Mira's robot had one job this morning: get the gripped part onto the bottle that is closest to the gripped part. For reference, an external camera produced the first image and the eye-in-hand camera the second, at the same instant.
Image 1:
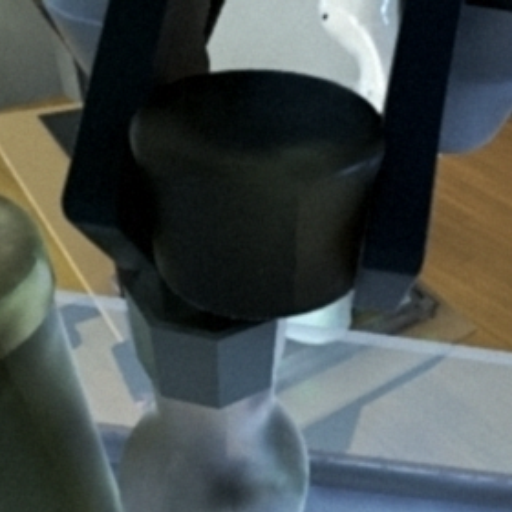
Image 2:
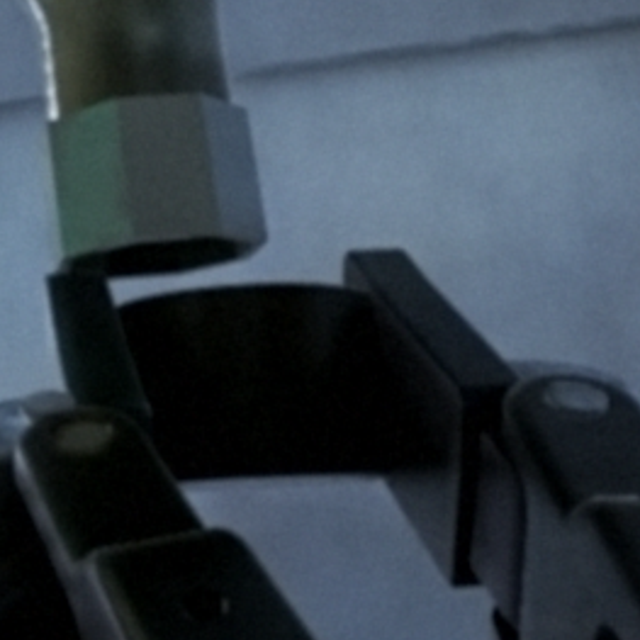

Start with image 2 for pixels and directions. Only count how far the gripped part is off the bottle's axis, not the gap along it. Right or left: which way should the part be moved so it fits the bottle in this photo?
left

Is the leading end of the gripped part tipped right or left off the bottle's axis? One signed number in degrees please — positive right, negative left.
3.5
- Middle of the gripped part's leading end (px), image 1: x=264, y=250
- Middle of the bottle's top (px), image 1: x=210, y=280
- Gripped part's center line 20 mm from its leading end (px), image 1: x=263, y=111
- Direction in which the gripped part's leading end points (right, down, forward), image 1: [-0.06, 0.66, 0.75]
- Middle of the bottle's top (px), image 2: x=158, y=259
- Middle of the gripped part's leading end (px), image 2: x=236, y=305
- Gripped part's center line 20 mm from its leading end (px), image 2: x=254, y=485
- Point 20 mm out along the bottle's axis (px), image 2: x=184, y=433
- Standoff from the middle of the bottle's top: 6 mm
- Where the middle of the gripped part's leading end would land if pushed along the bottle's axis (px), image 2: x=227, y=250
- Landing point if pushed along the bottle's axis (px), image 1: x=262, y=284
